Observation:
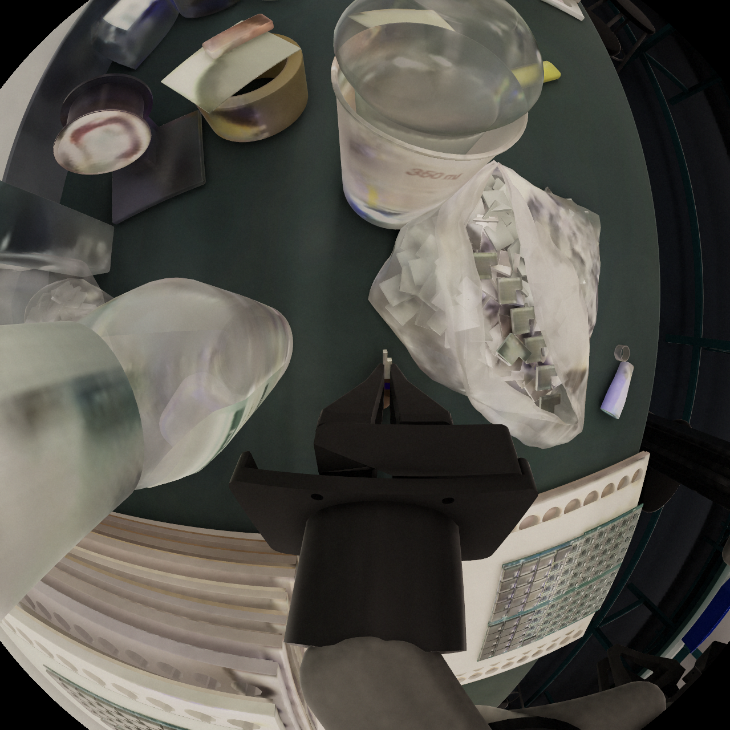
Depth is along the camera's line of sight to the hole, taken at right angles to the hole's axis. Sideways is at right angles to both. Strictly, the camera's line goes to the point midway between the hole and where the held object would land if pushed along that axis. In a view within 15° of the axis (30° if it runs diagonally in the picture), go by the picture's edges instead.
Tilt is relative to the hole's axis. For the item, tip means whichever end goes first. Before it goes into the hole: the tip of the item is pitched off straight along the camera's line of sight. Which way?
Toward the lens
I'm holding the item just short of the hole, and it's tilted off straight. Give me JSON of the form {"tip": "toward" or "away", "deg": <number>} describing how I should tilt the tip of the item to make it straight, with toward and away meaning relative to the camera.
{"tip": "away", "deg": 21.5}
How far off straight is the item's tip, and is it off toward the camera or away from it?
21.5°, toward the camera
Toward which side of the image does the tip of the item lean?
Right
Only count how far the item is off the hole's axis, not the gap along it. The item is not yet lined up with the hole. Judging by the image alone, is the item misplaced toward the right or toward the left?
Toward the left
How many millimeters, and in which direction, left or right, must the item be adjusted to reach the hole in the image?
4.0 mm, right
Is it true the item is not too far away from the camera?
No
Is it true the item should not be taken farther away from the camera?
Yes
